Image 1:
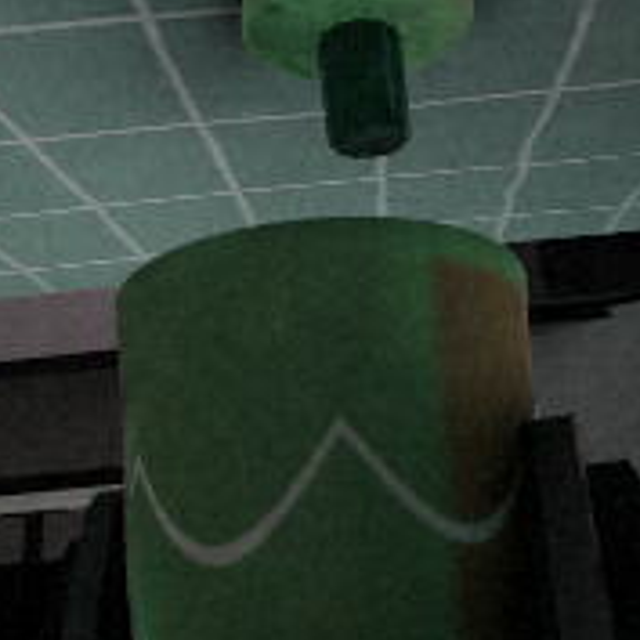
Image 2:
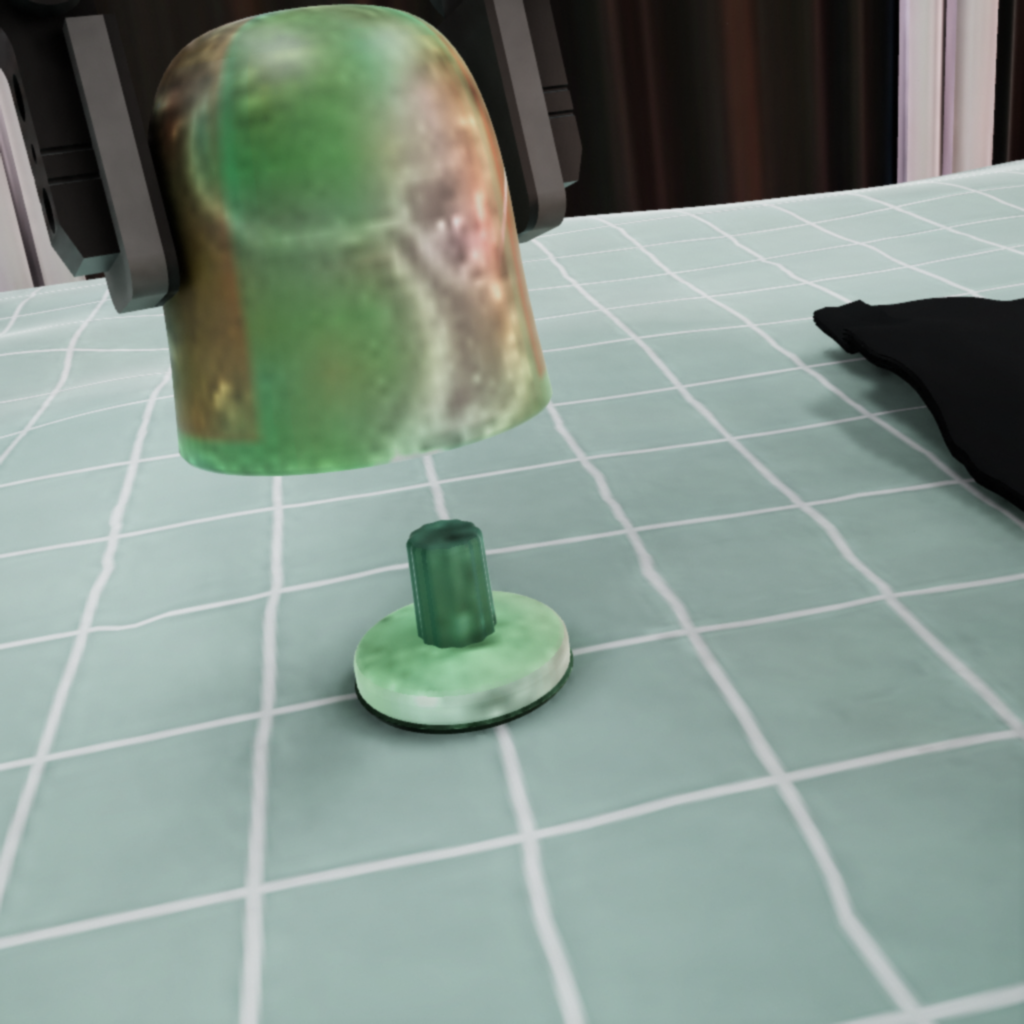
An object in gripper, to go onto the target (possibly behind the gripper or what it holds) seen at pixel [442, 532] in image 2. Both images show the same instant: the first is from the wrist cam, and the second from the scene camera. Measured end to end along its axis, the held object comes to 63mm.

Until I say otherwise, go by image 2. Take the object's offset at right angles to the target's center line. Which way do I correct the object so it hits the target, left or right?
right
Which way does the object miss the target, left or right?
left
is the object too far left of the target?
yes
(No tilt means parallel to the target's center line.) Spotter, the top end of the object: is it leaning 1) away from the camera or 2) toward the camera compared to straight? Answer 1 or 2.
1
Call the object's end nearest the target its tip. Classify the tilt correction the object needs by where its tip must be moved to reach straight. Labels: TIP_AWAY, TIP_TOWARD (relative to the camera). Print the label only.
TIP_AWAY
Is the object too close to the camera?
Yes.
